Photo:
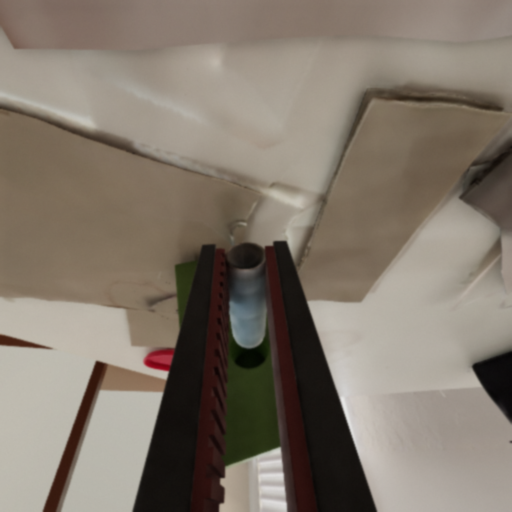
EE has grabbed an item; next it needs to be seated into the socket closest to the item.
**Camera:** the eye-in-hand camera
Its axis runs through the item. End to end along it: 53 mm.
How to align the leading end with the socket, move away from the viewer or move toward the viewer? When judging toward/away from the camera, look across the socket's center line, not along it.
Away
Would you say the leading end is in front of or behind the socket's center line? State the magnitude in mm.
1.7 mm in front
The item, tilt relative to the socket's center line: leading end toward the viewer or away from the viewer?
Toward
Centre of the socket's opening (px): (249, 348)
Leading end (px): (249, 335)
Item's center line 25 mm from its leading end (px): (248, 304)
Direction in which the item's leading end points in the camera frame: [0.00, 0.73, 0.68]
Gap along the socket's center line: 21.6 mm
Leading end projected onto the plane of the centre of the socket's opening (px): (250, 351)
